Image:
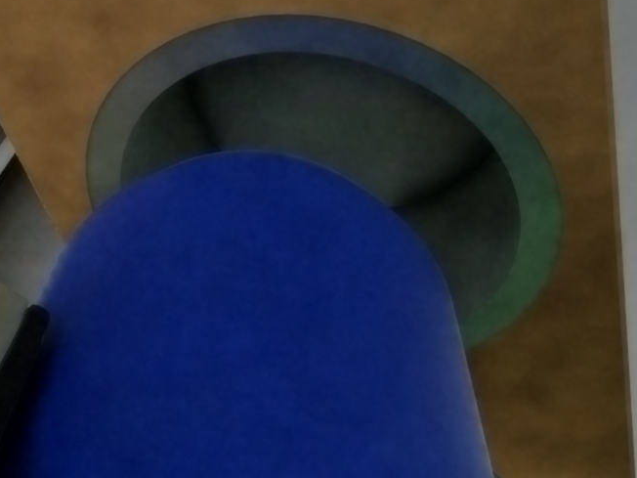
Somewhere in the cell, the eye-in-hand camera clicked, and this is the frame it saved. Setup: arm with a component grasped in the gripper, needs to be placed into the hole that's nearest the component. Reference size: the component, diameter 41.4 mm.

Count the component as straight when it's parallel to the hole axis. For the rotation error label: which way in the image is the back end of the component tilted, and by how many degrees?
Right, 6°
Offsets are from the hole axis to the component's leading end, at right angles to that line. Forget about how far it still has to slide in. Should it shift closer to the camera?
Yes
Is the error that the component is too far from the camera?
Yes
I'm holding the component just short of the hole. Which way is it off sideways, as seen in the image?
Left.
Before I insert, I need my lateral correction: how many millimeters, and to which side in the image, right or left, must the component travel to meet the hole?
4.2 mm, right
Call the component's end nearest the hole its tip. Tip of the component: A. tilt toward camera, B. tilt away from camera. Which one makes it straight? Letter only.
A
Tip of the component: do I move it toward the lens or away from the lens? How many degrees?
Toward the lens, 15°
